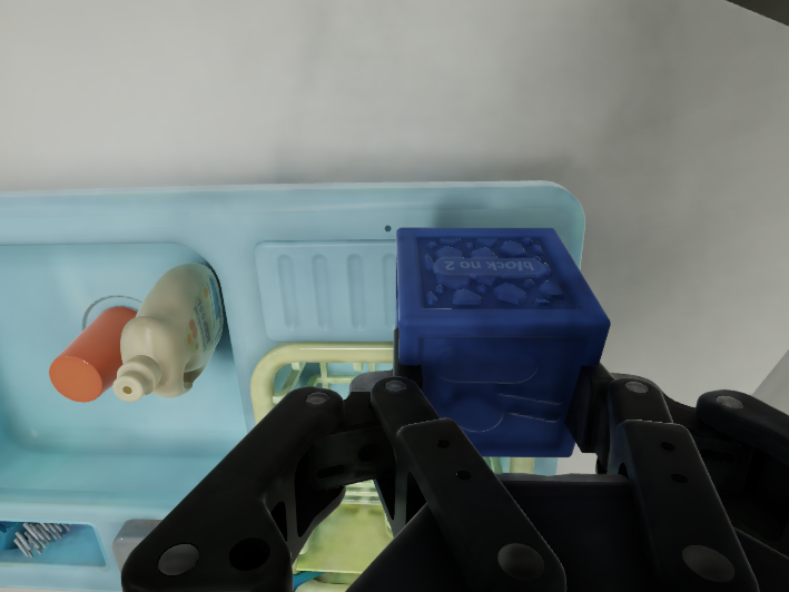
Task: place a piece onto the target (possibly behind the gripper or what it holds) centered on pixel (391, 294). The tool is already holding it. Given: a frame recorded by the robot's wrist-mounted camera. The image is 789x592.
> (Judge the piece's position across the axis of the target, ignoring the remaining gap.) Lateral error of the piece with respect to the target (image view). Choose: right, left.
Right
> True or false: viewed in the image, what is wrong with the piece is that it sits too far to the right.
True
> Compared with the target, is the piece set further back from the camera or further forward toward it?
Further forward
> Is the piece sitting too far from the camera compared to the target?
No
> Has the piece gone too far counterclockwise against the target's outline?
No
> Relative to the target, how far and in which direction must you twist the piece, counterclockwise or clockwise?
Twist it 3° counterclockwise.
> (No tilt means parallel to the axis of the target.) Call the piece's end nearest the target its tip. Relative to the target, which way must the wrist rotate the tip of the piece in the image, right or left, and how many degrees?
Right, 4 degrees
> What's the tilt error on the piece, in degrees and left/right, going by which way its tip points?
4° left
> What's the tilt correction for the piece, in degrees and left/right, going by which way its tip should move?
4° right
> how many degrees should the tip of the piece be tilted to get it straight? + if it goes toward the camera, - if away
-11°
